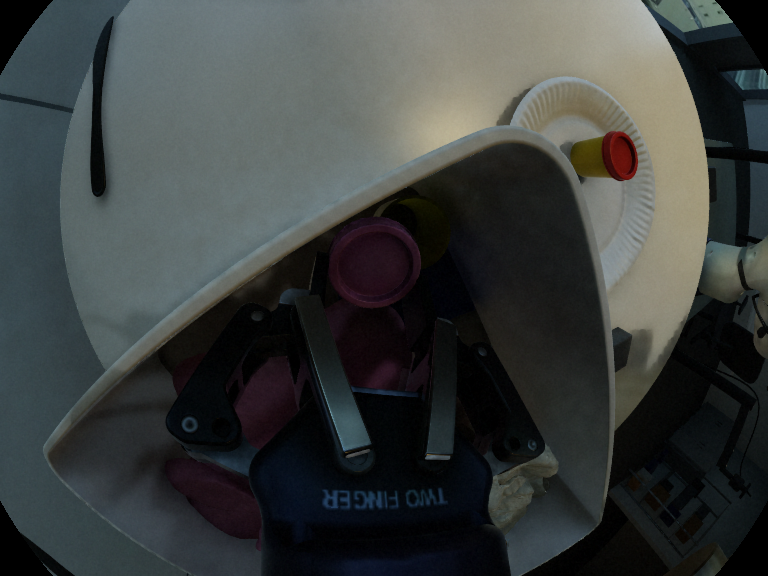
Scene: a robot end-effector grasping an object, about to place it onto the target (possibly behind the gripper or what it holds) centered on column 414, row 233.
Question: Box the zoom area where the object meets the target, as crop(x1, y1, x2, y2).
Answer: crop(240, 90, 510, 360)
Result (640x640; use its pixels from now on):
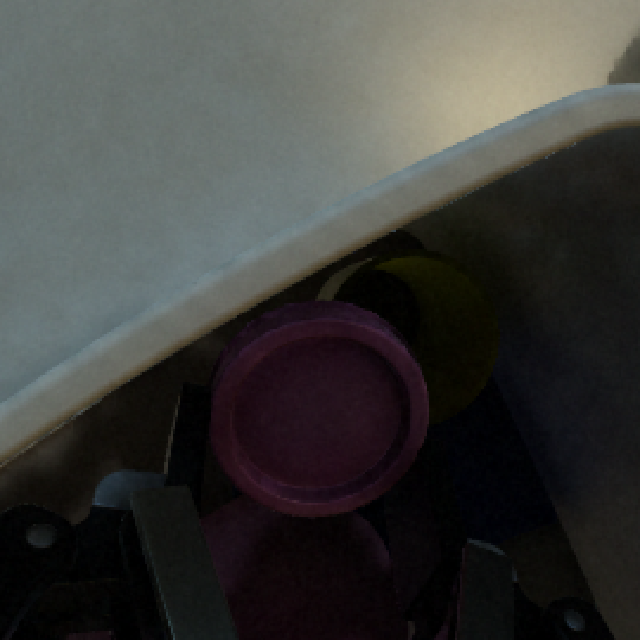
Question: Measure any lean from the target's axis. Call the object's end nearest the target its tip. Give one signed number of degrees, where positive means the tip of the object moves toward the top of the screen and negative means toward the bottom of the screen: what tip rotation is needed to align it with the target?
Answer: -11.6
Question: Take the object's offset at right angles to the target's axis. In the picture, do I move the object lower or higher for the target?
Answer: Move it higher in the picture.
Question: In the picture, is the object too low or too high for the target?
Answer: It's too low in the picture.
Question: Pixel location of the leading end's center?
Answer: [315, 406]
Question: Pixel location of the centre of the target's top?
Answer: [413, 340]
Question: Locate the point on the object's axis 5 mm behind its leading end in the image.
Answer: [318, 415]
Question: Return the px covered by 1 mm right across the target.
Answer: 3.9
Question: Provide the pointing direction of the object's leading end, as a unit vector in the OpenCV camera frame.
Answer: [-0.16, -0.48, 0.86]
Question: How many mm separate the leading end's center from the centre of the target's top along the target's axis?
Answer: 15 mm
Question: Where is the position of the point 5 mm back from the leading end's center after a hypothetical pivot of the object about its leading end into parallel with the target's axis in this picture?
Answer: [318, 411]
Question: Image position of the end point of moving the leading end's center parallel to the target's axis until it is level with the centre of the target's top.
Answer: [307, 393]
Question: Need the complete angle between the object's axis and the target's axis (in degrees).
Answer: 11.6
